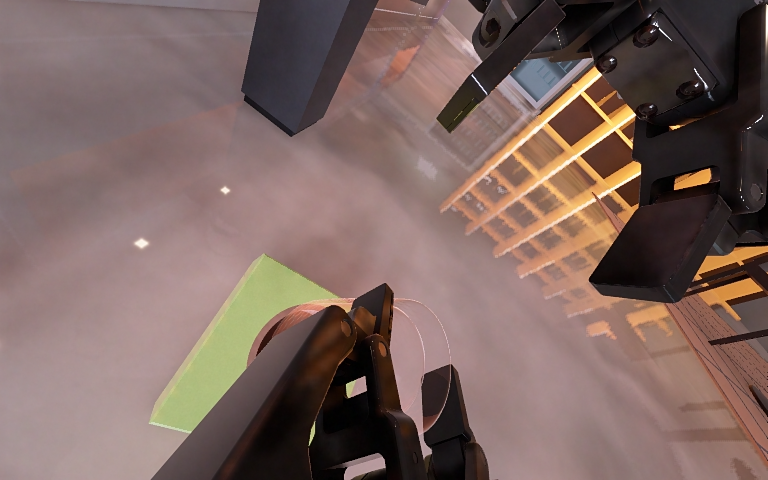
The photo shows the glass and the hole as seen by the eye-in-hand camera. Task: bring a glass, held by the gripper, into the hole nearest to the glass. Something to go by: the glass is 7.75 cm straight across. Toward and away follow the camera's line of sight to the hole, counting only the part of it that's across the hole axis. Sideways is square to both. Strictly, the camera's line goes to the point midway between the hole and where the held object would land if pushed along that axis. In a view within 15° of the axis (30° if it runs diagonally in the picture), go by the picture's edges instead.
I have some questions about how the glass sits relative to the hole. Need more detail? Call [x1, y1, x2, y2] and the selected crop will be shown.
[160, 160, 450, 450]
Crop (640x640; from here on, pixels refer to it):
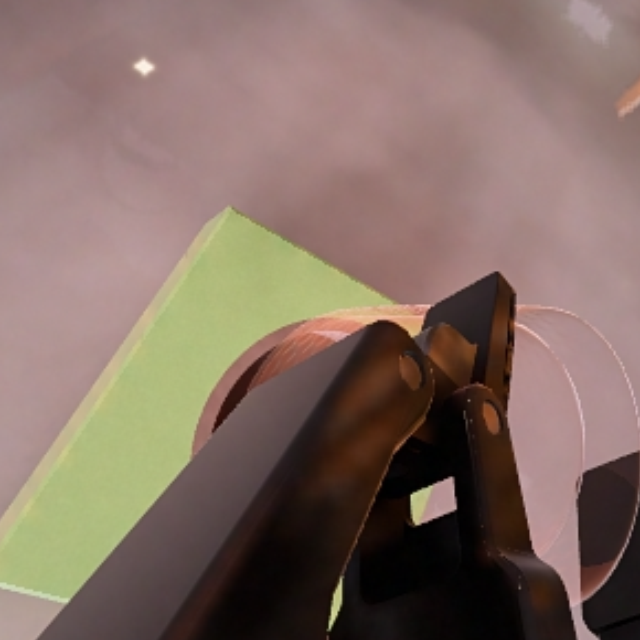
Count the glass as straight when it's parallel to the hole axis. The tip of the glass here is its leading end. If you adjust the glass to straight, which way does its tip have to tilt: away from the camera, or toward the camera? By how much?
Away from the camera, 5 degrees
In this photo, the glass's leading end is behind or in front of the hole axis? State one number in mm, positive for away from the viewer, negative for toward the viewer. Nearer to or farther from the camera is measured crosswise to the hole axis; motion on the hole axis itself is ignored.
-5
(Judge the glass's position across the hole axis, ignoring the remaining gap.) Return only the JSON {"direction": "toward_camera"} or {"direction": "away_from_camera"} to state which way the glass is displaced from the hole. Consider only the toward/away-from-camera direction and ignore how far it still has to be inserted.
{"direction": "toward_camera"}
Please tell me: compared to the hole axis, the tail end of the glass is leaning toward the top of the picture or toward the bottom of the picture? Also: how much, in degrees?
Up, 6 deg
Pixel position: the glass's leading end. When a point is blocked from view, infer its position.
(352, 427)
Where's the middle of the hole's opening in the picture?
(320, 437)
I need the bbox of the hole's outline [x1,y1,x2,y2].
[207, 331, 411, 556]
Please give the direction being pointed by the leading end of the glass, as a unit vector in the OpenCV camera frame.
[-0.68, 0.26, 0.69]
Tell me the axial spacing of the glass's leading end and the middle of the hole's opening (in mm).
35 mm
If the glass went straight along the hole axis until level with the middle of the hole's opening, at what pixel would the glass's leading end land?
(315, 416)
